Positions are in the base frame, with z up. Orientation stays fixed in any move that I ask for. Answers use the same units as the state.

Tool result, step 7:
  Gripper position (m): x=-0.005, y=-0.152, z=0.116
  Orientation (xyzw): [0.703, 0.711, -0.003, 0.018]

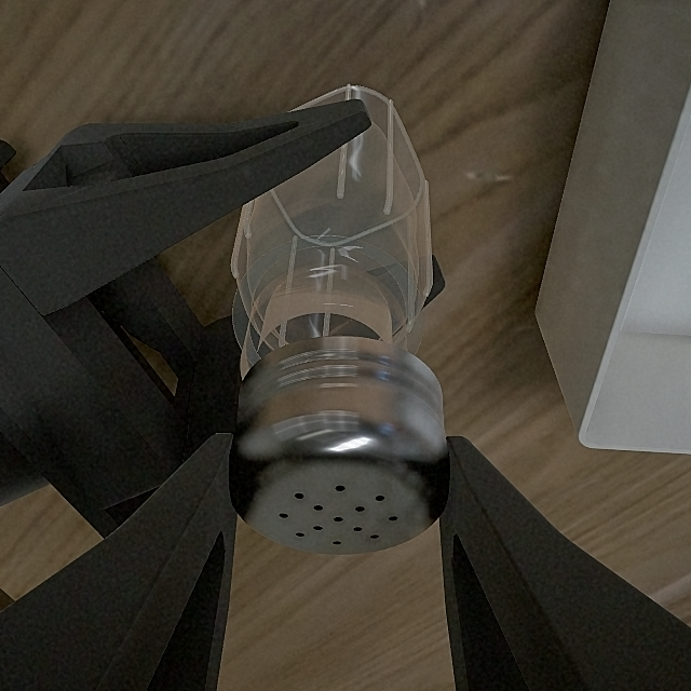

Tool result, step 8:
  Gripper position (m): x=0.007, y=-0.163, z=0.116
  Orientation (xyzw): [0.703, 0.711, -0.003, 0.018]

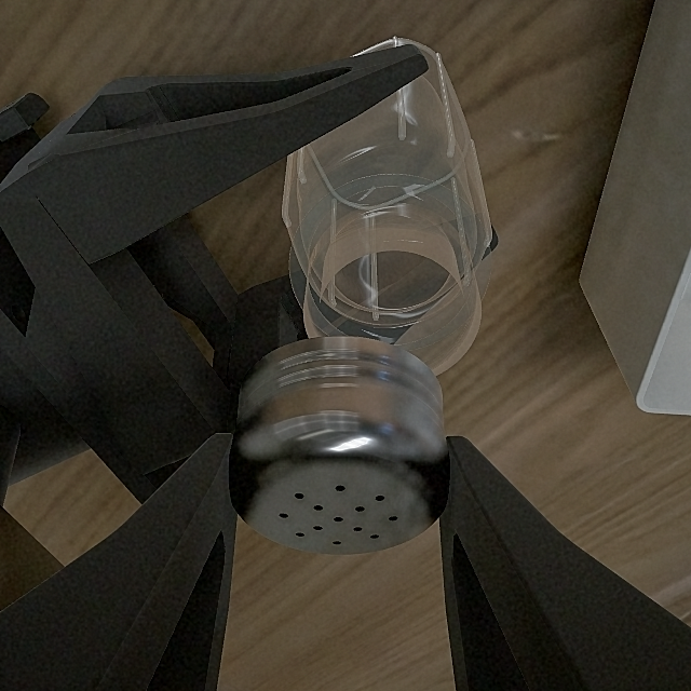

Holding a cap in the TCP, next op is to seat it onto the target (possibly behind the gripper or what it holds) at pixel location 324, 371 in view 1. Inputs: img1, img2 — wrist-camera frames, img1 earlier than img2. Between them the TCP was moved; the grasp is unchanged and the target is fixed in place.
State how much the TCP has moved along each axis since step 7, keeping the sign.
x=0.012, y=-0.011, z=0.000

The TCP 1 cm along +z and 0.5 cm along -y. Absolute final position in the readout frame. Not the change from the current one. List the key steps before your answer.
Now at x=0.007, y=-0.163, z=0.116
Move by x=0.000, y=-0.005, z=0.010
x: 0.007 + 0.000 = 0.007
y: -0.163 - 0.005 = -0.168
z: 0.116 + 0.010 = 0.126
Answer: x=0.007, y=-0.168, z=0.126
